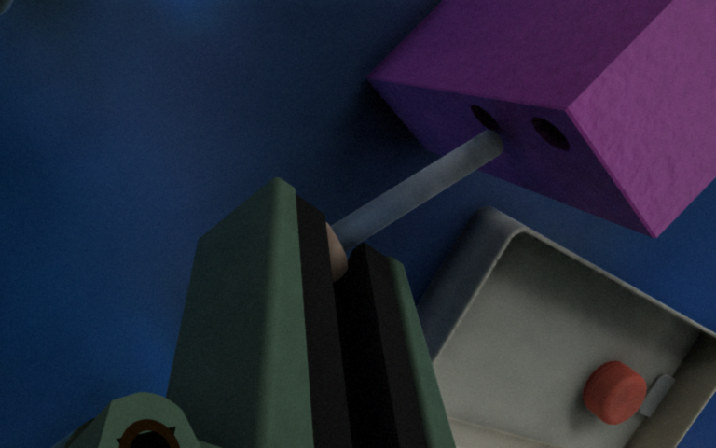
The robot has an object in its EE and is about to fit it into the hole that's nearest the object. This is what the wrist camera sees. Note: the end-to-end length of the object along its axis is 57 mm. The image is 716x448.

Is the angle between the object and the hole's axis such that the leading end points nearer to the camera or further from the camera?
further

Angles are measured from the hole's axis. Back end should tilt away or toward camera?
away

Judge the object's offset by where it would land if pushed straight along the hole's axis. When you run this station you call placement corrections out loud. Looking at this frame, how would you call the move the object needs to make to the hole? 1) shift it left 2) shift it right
1

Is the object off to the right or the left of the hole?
It's off to the right.

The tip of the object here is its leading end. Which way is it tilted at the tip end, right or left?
right

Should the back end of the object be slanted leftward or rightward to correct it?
It should be slanted rightward.
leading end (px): (497, 139)
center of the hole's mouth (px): (485, 119)
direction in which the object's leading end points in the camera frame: [0.85, -0.51, 0.17]
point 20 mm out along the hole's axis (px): (420, 185)
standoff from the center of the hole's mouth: 1.8 mm
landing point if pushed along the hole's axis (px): (503, 133)
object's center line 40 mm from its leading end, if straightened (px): (365, 273)
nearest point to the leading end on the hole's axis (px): (479, 125)
